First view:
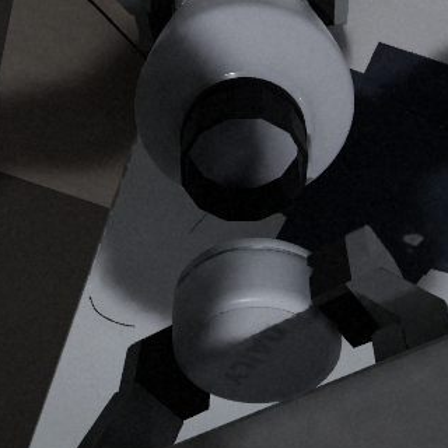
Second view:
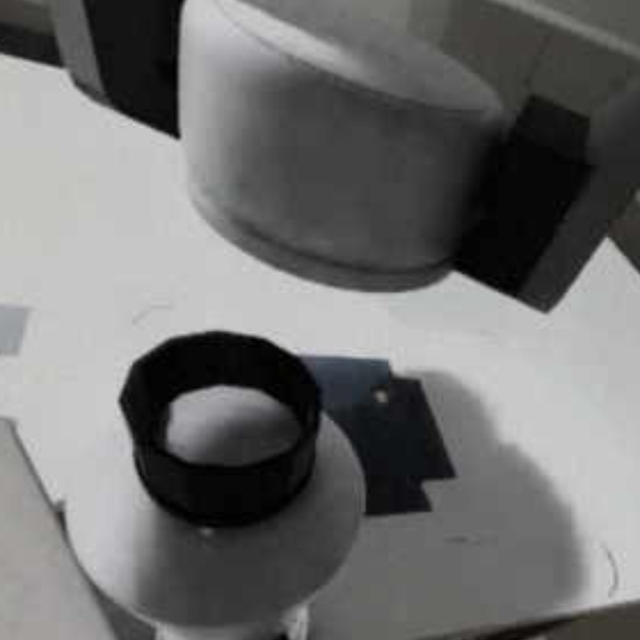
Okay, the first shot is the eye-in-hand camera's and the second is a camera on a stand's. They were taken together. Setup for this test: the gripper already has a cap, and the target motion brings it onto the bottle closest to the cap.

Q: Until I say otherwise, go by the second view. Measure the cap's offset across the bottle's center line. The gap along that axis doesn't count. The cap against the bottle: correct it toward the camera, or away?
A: toward the camera
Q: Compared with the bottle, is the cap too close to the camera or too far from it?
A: Too far
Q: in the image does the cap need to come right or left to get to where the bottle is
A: left
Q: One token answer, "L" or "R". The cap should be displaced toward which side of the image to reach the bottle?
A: L
